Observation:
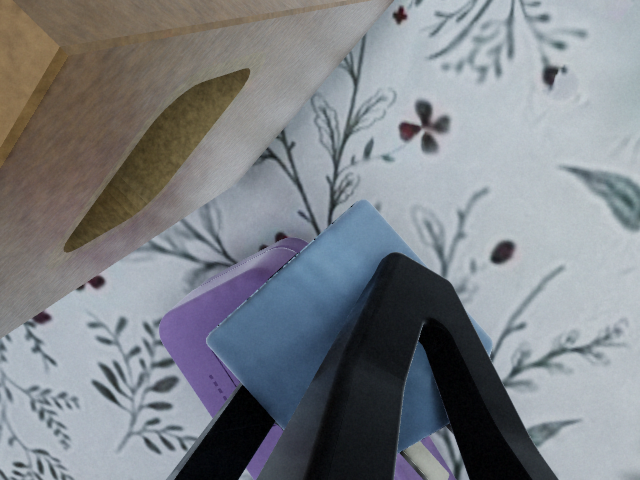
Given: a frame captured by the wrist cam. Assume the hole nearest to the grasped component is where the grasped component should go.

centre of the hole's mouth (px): (159, 160)
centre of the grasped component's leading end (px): (282, 266)
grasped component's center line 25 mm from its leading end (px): (366, 360)
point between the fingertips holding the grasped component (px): (351, 317)
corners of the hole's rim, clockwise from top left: (175, 90), (262, 62), (148, 207), (48, 265)
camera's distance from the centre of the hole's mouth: 11.9 cm
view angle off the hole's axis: 77°
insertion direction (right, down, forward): [-0.71, -0.70, -0.02]
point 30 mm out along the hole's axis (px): (286, 285)
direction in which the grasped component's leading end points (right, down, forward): [-0.67, -0.75, 0.00]
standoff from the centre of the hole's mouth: 27 mm
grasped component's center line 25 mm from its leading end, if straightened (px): (372, 354)
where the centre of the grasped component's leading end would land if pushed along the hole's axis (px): (182, 168)
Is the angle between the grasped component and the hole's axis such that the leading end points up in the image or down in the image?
up
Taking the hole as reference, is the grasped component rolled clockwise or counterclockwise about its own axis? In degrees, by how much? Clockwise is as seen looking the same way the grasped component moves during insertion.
4° counterclockwise
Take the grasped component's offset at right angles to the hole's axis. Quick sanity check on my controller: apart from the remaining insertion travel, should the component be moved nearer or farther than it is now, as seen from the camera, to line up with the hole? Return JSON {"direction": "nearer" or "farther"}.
{"direction": "nearer"}
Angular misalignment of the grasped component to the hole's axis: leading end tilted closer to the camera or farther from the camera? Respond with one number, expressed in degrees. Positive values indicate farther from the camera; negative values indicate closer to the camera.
1
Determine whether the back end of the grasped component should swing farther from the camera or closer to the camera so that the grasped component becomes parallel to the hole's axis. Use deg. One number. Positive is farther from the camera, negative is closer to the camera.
1
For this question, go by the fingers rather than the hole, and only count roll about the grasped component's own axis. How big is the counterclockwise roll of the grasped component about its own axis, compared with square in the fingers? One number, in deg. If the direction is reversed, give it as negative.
-7
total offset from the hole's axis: 19 mm
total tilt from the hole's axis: 4°
